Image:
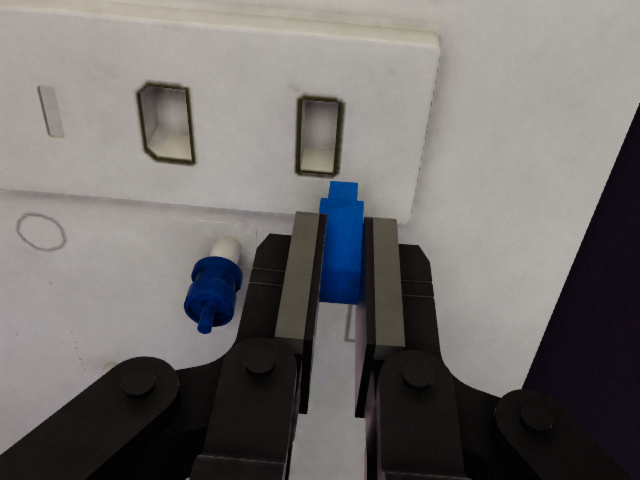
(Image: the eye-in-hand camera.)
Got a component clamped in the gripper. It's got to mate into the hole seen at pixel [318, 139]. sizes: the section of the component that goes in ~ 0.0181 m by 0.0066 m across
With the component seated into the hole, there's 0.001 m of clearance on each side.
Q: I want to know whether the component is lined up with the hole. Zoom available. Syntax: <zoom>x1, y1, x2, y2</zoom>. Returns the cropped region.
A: <zoom>160, 0, 500, 340</zoom>
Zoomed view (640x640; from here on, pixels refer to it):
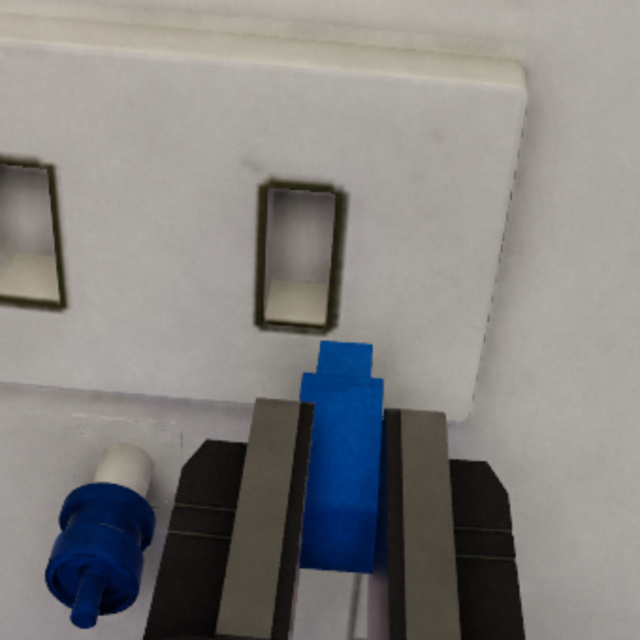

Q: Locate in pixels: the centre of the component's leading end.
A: [344, 399]

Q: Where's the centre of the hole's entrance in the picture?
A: [297, 261]

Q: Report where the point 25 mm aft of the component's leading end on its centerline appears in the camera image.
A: [334, 536]

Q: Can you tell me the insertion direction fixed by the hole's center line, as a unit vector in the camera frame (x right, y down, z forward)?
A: [0.07, -0.65, 0.76]

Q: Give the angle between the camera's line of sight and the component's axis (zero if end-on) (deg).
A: 37.6°

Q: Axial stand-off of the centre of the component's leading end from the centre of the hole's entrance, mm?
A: 12.8 mm

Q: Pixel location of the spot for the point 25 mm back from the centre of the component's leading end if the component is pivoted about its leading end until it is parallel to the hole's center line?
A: [334, 537]

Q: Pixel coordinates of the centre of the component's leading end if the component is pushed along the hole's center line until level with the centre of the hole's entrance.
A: [348, 340]

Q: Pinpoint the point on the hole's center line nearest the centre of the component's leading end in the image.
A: [289, 318]

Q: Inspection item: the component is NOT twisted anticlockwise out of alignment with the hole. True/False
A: False

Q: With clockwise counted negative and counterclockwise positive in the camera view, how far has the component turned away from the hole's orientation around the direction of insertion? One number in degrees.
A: +2.6°

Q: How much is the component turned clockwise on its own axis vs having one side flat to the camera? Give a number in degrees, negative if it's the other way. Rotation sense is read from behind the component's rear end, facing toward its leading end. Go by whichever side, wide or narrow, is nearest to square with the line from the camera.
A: -1.9

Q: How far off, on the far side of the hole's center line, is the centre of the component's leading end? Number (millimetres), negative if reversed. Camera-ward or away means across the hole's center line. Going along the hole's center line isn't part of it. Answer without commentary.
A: 11.4

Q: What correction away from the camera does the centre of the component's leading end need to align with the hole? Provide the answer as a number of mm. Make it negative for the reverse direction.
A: -11.4

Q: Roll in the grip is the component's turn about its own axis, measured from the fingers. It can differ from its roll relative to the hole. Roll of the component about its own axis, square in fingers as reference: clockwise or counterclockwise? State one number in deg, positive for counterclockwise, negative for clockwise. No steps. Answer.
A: 3.2

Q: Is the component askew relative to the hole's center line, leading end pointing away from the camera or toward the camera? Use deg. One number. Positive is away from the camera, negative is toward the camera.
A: 0.3

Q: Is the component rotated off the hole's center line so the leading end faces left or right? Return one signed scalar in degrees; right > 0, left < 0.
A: 0.0
